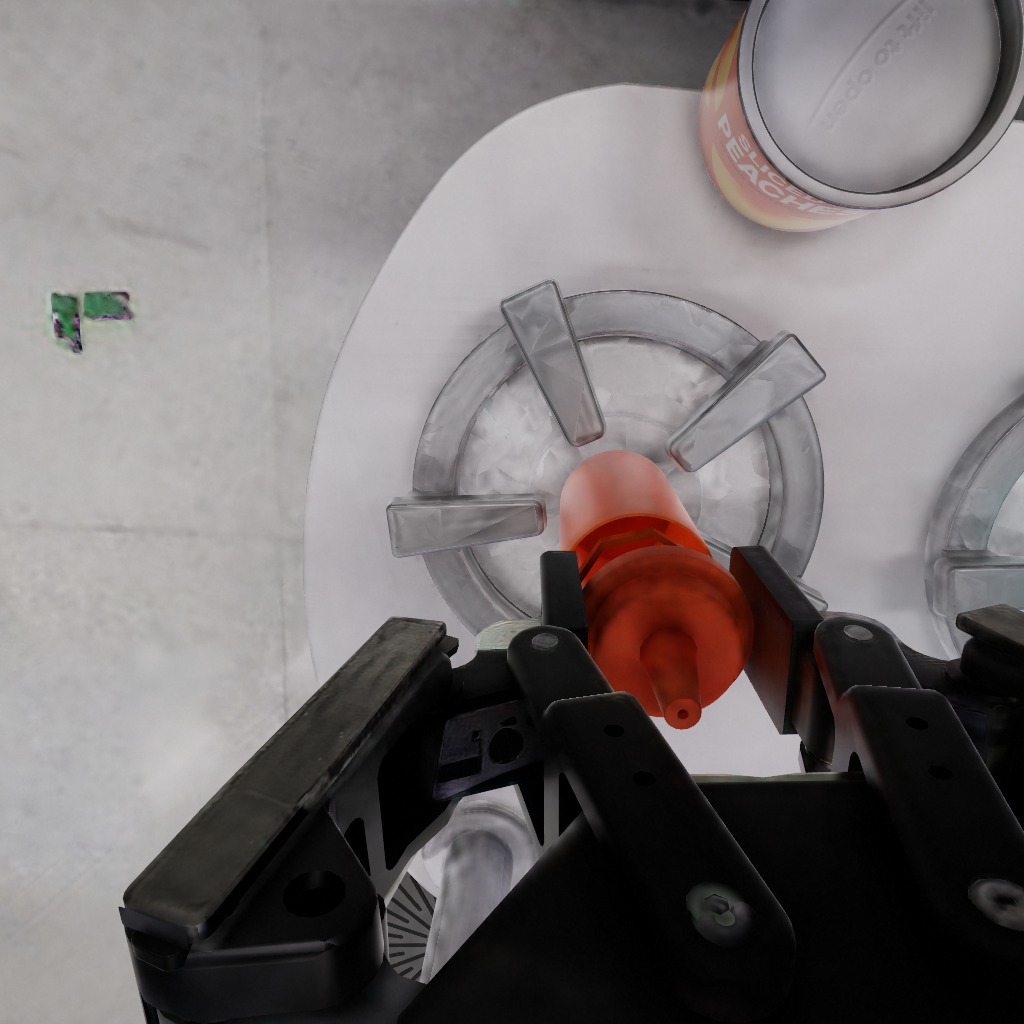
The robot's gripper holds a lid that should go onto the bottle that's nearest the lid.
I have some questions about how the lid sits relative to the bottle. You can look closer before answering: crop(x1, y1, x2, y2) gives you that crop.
crop(520, 450, 810, 740)
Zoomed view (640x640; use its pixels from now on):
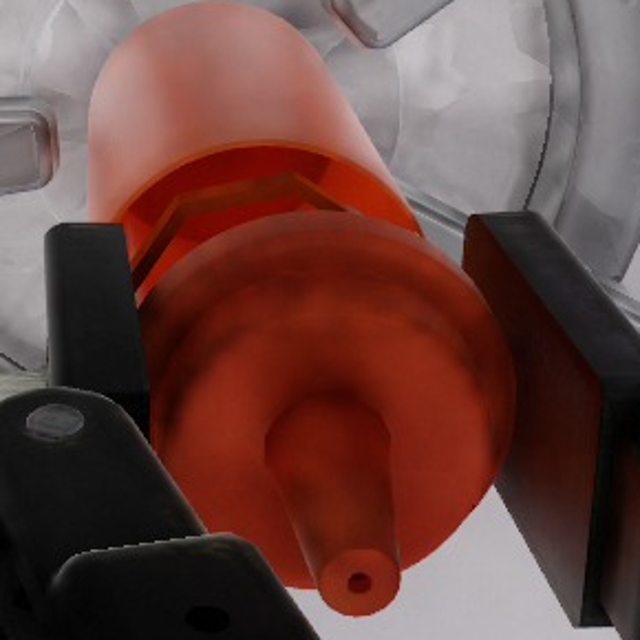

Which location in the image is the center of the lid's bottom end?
(307, 387)

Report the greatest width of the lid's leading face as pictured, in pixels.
391 px

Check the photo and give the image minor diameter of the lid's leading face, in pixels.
345 px

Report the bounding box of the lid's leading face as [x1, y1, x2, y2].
[114, 206, 500, 556]

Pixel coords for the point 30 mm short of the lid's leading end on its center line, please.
(372, 568)

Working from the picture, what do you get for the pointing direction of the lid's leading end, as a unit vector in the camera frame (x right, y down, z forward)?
[0.01, -0.32, 0.95]

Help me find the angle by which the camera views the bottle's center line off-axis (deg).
21 degrees

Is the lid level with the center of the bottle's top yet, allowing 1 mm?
no

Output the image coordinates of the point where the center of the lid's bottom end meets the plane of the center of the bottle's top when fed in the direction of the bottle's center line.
(292, 343)

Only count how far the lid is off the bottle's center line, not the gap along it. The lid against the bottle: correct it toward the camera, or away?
toward the camera

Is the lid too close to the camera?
No.

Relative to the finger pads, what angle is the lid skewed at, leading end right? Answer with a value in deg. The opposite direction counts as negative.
1

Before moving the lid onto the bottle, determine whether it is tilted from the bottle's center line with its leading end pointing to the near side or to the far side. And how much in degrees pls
near side, 5 degrees
